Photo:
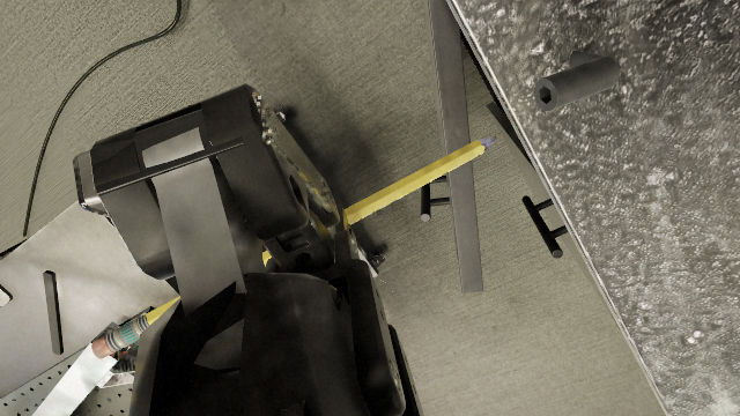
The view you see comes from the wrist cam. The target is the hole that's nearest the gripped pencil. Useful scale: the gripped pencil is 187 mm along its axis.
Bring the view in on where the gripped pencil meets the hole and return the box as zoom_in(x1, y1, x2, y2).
zoom_in(430, 40, 590, 200)
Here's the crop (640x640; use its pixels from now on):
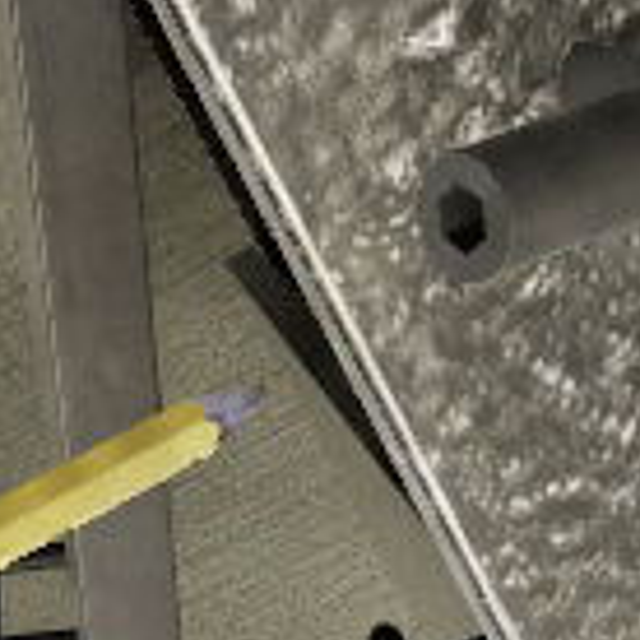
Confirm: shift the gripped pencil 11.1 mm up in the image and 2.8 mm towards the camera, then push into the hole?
No. Tilt the gripped pencil's back end 6 degrees up in the image and 6 degrees away from the camera, pivoting on its leading end. Then make that move, and slide it straight in.
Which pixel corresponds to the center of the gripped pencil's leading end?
(263, 391)
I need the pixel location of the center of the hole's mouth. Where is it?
(461, 219)
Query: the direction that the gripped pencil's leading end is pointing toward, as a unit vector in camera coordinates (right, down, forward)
[0.85, -0.45, 0.28]
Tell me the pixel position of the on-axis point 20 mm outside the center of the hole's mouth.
(323, 270)
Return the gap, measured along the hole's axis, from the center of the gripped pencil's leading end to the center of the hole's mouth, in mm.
31.0 mm
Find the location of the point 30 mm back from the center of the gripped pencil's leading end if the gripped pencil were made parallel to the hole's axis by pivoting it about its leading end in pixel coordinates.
(46, 476)
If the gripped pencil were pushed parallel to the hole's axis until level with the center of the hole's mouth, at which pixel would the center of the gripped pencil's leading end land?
(475, 310)
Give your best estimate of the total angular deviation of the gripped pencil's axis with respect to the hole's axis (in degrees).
8 degrees
